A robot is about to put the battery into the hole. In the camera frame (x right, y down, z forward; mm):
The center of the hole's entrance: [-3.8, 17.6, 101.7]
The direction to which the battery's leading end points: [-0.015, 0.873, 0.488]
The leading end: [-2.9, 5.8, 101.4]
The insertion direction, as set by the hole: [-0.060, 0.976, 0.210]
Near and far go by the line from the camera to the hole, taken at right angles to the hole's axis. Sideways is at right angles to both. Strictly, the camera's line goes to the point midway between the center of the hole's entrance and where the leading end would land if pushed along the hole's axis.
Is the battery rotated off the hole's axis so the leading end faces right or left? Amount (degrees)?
Right, 3 degrees
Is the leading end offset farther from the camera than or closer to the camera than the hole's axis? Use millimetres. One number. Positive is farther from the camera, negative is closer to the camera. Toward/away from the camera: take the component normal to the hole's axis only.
2.2
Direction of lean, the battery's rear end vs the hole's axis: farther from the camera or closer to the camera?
Closer
